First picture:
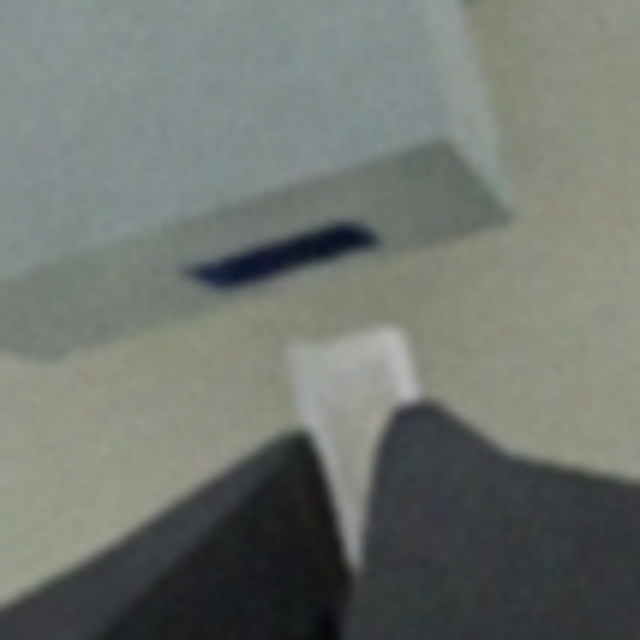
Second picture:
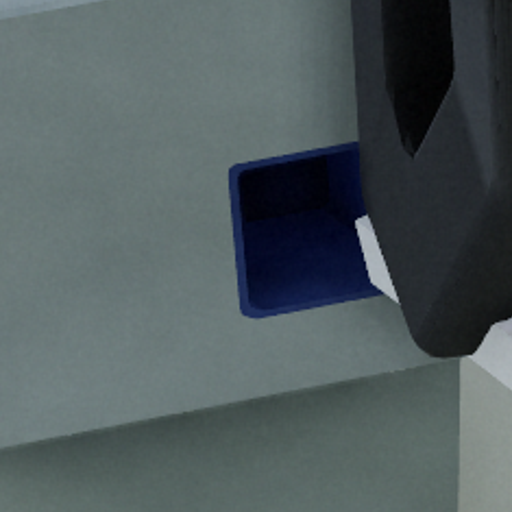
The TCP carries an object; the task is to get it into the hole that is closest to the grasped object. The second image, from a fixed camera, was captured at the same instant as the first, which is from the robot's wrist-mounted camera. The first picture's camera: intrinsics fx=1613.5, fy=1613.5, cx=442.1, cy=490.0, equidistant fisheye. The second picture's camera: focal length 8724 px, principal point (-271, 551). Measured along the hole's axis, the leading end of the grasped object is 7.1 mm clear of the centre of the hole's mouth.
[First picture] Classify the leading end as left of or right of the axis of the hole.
Right
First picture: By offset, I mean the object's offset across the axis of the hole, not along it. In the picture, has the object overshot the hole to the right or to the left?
It has overshot to the right.
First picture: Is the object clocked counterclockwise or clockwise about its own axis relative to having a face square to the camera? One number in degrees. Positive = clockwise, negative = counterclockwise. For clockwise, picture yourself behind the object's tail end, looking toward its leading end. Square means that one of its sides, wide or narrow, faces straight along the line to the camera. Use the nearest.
-23
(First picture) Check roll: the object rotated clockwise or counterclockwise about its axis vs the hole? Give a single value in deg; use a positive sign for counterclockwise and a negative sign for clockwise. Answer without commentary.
10
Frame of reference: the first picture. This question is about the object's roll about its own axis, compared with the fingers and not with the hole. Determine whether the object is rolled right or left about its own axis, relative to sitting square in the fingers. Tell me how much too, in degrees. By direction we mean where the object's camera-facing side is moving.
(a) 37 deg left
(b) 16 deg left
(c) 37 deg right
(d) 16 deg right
b
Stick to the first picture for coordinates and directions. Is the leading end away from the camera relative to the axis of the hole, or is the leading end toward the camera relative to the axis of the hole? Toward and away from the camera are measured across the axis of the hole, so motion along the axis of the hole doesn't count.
Toward
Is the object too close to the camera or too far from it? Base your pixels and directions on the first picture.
Too close
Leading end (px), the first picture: (342, 334)
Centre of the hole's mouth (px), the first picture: (284, 257)
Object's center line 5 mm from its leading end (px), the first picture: (358, 400)
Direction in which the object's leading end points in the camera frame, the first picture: [-0.24, -0.97, 0.07]
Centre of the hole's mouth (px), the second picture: (333, 225)
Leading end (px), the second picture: (415, 232)
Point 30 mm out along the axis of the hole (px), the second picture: (499, 348)
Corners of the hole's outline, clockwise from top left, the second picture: (236, 171), (417, 137), (428, 278), (249, 313)
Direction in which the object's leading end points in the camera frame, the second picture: [-0.28, -0.30, 0.91]
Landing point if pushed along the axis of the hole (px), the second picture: (376, 204)
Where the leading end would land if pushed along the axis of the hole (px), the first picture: (320, 243)
